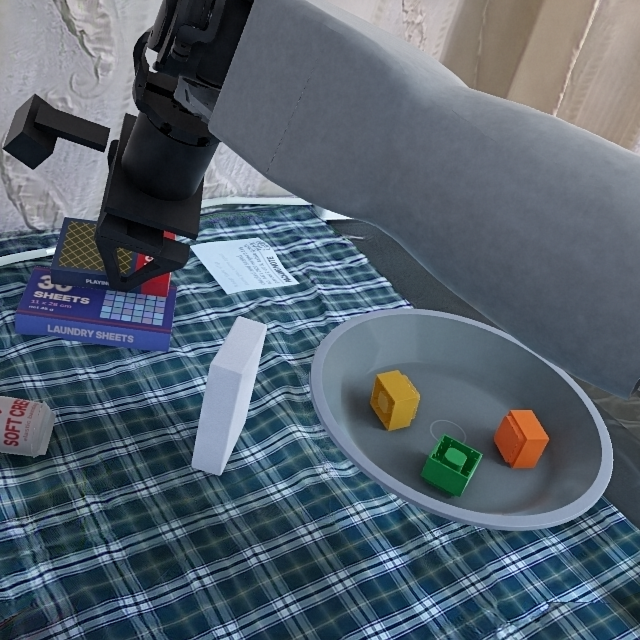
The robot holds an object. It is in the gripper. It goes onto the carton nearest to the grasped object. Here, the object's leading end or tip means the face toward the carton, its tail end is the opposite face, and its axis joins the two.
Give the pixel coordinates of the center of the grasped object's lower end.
[115, 264]
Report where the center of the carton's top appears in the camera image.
[101, 298]
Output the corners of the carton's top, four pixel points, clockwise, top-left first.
[34, 264], [178, 285], [171, 334], [14, 313]
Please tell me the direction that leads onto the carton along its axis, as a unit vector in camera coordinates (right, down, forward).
[-0.22, 0.79, 0.57]
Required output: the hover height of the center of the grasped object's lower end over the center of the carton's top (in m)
0.0125
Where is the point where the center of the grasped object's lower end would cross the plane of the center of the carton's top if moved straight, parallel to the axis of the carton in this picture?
[113, 277]
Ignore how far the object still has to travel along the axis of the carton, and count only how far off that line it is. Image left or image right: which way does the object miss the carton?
Image right
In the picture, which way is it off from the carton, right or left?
right
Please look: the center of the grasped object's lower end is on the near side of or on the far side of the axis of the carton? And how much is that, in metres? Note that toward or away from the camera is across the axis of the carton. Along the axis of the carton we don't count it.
0.0318 m to the far side
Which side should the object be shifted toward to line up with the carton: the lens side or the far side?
the lens side
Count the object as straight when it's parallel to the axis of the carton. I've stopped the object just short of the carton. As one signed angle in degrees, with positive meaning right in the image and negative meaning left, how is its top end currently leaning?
-3°
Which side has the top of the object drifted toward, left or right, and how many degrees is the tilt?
Left, 3°
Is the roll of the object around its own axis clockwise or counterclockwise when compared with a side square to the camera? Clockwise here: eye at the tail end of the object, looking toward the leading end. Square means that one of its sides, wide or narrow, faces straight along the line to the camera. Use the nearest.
Clockwise
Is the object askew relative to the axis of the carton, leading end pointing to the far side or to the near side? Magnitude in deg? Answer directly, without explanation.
13° to the far side
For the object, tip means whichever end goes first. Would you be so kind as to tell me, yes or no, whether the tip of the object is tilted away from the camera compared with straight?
Yes
